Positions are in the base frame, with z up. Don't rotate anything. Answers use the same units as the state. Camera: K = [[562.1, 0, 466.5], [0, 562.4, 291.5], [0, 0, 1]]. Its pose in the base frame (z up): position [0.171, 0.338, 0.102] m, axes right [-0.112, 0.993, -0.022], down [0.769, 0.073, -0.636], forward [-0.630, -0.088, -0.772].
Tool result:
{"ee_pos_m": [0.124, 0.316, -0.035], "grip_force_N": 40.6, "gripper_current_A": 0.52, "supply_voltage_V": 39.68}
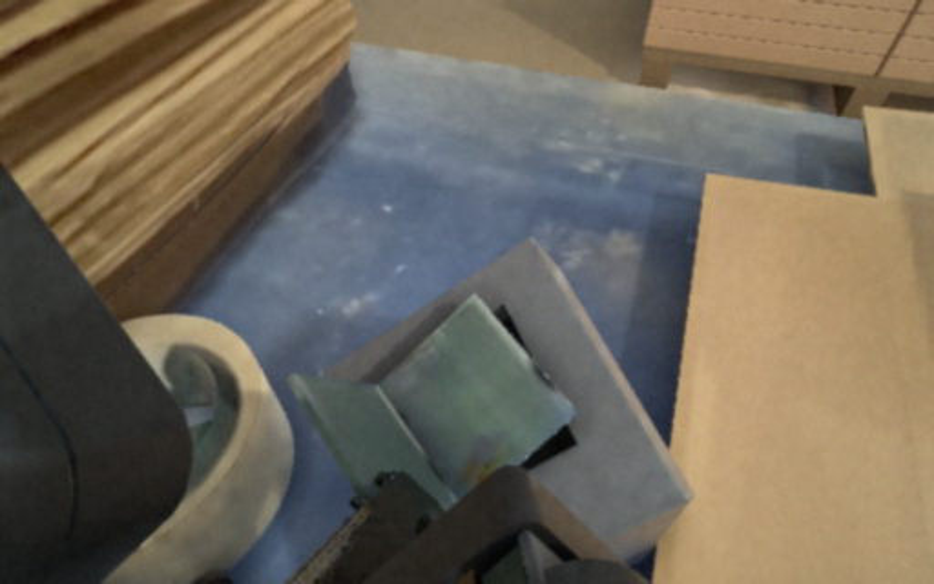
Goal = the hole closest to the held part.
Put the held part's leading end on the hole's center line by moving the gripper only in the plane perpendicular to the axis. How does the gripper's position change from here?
[0.001, 0.000, -0.001]
